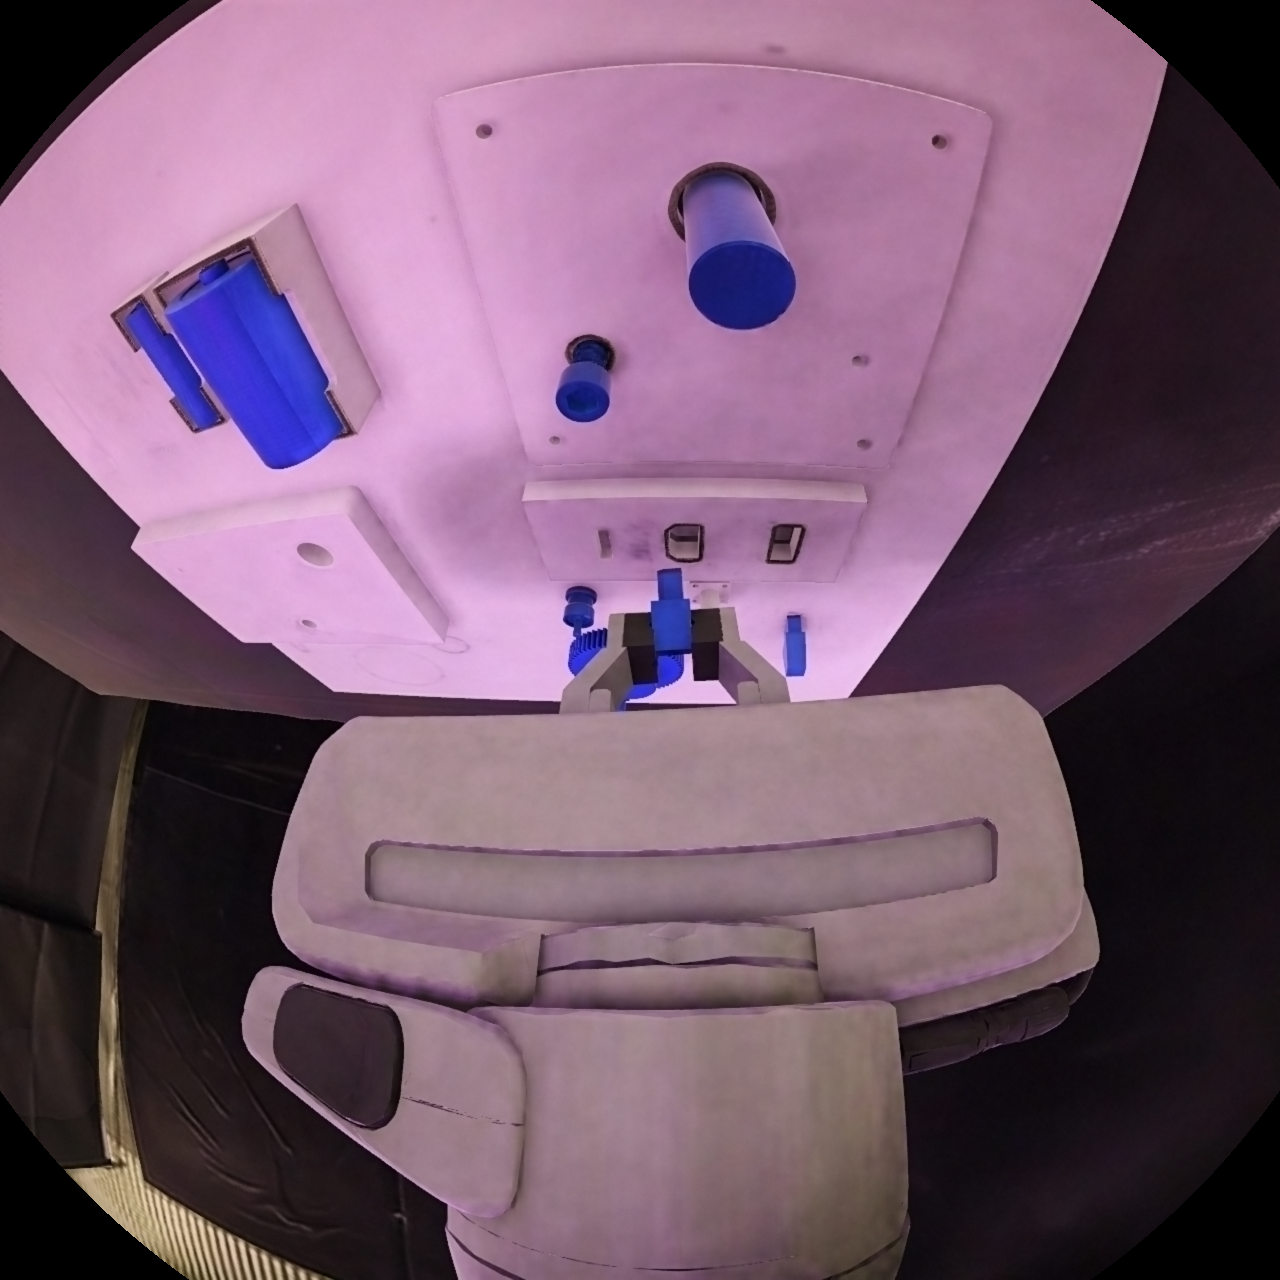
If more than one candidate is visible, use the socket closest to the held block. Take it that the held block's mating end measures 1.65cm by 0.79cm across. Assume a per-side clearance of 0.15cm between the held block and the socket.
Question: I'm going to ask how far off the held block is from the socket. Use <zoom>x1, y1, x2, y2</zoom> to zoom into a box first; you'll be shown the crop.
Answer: <zoom>520, 450, 760, 690</zoom>
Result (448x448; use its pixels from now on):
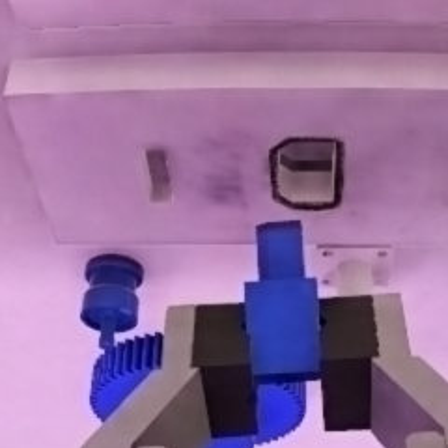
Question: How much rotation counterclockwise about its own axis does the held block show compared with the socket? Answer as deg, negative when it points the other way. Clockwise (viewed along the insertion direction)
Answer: 4
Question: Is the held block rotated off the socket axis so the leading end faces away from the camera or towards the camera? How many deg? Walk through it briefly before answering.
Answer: If it were straight, the held block would be seen about 56° from end-on
It's seen about 76° from end-on
Its rear end leans 76 - 56 = 20° away from the camera, so its leading end points towards the camera
Answer: 20° towards
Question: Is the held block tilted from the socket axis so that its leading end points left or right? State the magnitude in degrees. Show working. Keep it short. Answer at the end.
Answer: Leading end at x=281, y=232
20 mm back along its center line: x=287, y=344
If it were straight, that would be at x=279, y=331
The difference has a component of 7.3 px right
At about 5.87 px/mm, that's 7.3 / 5.87 = 1.2 mm
Its rear end leans asin(1.2 / 20) = 3° that way, so its leading end points left
Answer: 3° left
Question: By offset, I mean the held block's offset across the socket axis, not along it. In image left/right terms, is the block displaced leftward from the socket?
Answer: Yes
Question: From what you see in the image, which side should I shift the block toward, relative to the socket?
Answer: The right
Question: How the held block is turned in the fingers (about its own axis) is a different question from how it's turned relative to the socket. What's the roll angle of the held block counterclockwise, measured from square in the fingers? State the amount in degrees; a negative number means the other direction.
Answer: 2
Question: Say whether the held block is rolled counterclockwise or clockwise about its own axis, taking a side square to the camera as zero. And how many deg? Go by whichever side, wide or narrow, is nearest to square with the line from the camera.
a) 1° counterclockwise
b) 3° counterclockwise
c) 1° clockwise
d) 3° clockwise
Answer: b
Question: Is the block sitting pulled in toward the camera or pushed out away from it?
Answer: Pulled in toward the camera, 7.0 mm.
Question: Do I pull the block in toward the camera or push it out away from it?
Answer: Push it out away from the camera, 7.0 mm.
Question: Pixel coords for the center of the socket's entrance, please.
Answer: x=306, y=174
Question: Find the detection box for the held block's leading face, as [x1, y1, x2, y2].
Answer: [256, 219, 304, 243]
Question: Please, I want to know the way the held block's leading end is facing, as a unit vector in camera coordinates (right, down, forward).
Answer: [-0.04, -0.99, 0.12]
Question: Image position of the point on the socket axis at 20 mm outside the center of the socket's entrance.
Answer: x=307, y=262
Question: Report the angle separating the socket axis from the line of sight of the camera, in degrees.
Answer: 53
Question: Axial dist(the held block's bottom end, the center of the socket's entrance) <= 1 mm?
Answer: No
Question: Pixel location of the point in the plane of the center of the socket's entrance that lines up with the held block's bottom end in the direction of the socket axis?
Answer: x=282, y=152
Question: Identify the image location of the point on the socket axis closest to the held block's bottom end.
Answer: x=307, y=253
